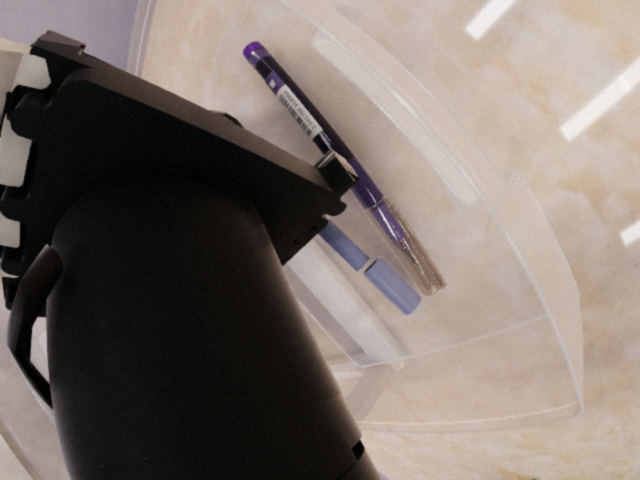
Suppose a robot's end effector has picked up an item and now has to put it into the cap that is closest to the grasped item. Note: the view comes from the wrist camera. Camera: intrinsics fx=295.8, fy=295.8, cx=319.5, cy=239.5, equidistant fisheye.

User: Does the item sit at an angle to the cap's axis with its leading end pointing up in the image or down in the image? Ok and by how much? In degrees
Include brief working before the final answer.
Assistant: Leading end at (363, 265)
20 mm back along its center line: (333, 236)
If it were straight, that would be at (333, 235)
The difference has a component of 0.2 px down in the image
At about 2.08 px/mm, that's 0.2 / 2.08 = 0.1 mm
Its rear end leans asin(0.1 / 20) = 0° that way
Final answer: 0°
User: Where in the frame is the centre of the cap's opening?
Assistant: (371, 265)
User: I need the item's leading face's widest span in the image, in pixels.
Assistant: 19 px
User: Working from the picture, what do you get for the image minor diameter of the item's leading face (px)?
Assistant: 1 px
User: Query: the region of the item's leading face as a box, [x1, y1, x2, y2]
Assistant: [356, 258, 370, 271]
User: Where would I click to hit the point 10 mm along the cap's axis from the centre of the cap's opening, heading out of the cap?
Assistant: (356, 251)
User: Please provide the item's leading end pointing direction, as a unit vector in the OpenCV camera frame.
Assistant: [0.71, 0.69, -0.10]
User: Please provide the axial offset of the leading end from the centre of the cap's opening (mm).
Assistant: 2.9 mm
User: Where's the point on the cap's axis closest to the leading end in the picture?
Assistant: (366, 261)
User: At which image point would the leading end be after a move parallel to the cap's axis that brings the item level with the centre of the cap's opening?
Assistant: (367, 269)
